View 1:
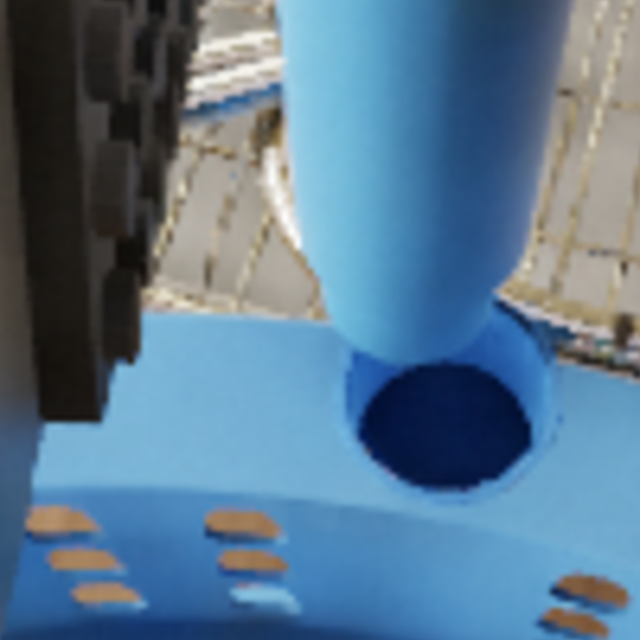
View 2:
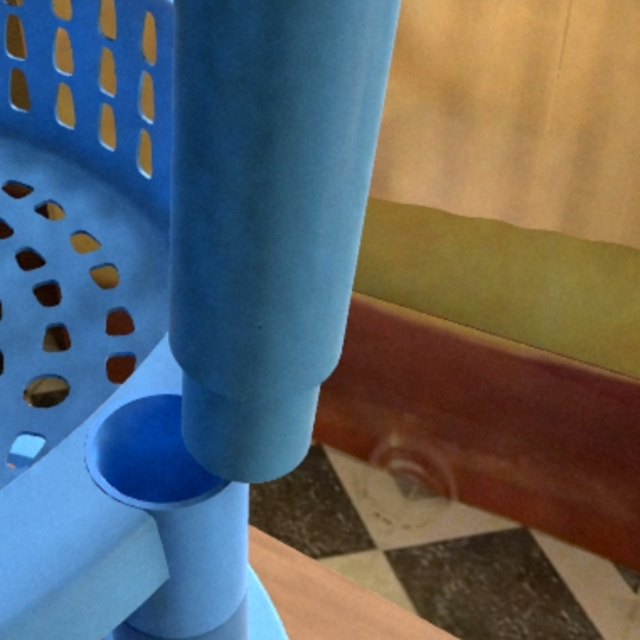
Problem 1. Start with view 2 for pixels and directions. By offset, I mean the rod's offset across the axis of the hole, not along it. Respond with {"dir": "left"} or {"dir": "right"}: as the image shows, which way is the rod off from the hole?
{"dir": "right"}
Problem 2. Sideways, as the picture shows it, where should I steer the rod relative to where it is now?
Further left
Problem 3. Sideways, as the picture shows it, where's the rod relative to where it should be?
Too far right
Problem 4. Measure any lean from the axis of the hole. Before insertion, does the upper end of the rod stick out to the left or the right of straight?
right
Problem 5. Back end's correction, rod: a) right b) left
b
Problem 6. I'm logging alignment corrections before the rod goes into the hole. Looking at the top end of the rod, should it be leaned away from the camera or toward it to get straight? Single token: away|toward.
away
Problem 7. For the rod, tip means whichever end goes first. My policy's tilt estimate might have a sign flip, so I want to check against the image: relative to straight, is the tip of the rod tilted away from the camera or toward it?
The tip is tilted away from the camera.
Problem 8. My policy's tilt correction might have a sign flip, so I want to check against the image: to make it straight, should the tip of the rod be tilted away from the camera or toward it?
The tip should be tilted toward the camera.
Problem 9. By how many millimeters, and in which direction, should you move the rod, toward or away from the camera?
1 mm away from the camera
